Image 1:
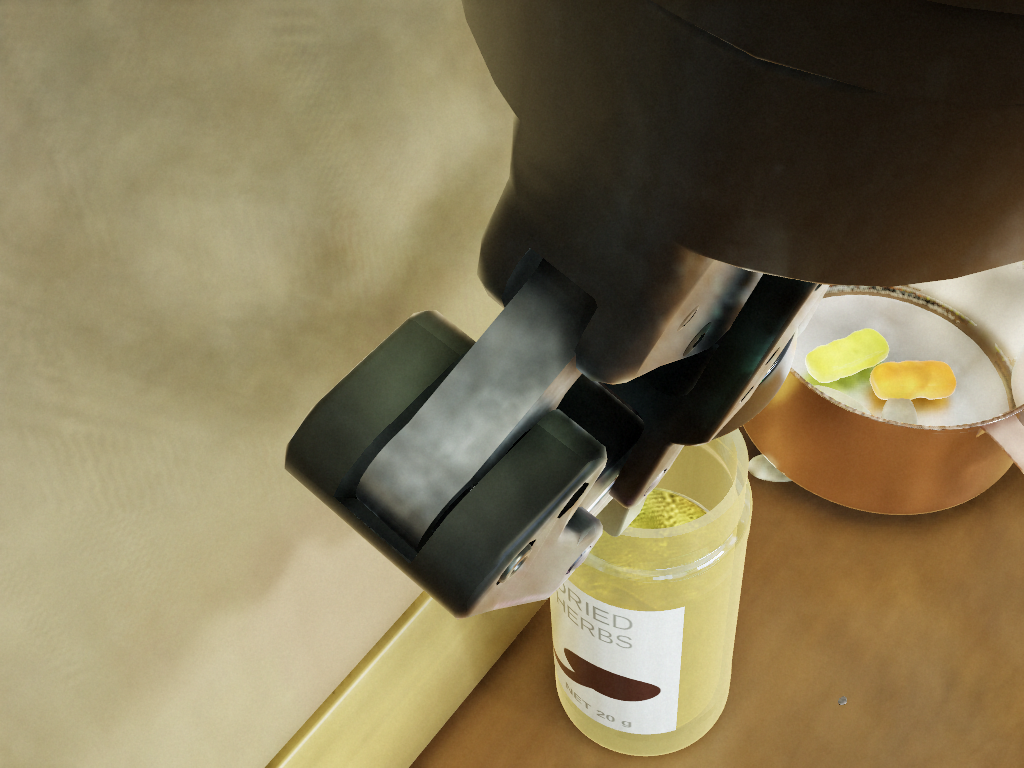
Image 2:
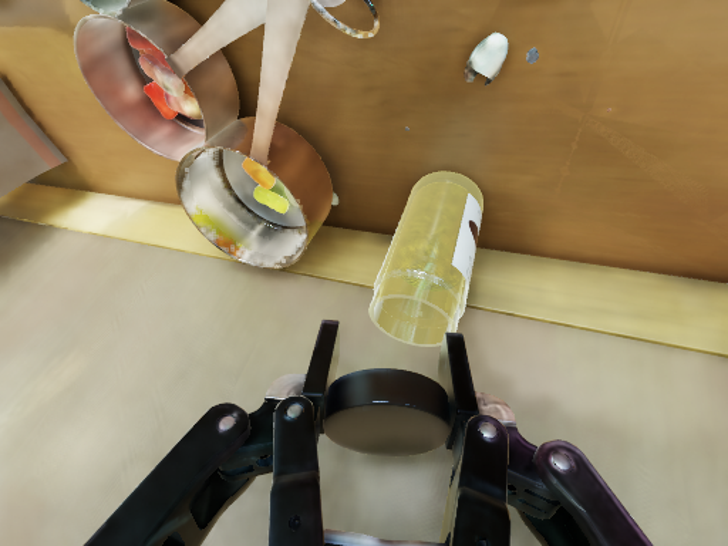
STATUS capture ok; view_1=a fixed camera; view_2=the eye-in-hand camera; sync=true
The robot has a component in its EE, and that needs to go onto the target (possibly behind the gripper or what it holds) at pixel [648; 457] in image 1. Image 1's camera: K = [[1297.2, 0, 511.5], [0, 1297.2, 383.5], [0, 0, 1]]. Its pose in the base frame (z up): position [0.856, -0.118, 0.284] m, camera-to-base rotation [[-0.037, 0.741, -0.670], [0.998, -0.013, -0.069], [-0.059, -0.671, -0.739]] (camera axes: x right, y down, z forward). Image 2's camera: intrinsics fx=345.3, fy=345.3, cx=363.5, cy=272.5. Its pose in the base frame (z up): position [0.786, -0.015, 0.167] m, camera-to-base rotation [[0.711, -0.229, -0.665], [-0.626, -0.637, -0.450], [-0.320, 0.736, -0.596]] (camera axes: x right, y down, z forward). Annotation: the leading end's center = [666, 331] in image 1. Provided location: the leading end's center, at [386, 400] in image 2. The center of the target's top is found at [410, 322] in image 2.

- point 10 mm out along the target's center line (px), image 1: [649, 423]
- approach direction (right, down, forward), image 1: [0.06, 0.67, 0.74]
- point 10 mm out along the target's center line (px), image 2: [405, 342]
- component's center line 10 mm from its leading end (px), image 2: [386, 427]
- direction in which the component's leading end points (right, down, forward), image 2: [0.06, -0.69, 0.72]
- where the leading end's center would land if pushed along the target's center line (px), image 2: [410, 318]
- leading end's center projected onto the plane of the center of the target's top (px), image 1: [661, 462]
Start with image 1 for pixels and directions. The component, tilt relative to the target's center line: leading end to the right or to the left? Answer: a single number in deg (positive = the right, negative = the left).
+3
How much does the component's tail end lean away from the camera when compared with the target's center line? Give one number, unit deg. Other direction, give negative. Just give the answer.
-17
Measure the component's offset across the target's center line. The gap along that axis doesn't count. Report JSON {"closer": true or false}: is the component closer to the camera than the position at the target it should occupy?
{"closer": true}
